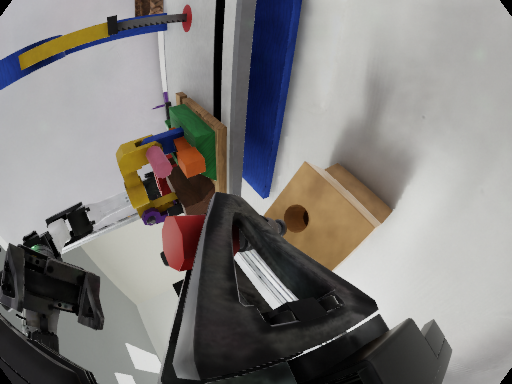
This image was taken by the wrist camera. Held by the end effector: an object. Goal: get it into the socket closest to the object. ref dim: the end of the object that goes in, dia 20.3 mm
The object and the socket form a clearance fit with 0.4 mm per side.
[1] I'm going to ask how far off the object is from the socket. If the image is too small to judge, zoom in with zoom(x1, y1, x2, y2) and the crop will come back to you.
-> zoom(220, 170, 360, 310)
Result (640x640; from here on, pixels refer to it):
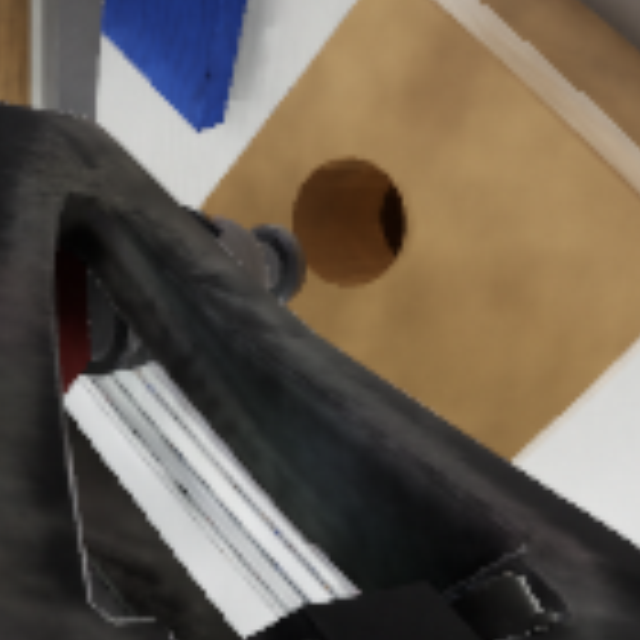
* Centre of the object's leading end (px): (276, 264)
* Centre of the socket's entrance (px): (347, 222)
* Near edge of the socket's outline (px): (405, 215)
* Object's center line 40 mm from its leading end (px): (68, 297)
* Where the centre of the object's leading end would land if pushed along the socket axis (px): (333, 257)
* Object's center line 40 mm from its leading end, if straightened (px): (86, 283)
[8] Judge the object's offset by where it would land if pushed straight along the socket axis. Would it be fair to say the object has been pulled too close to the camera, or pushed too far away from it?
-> pushed
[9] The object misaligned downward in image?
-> Yes
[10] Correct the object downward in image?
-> No
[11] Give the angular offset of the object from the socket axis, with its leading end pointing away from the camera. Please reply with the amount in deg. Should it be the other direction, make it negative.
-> -5
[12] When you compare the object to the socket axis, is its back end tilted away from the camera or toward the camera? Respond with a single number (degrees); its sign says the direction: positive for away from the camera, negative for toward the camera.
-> 5
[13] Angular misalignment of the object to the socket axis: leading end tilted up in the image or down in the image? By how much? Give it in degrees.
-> Up, 2 degrees
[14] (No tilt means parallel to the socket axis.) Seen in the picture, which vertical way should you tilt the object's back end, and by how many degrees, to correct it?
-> Up, 2°
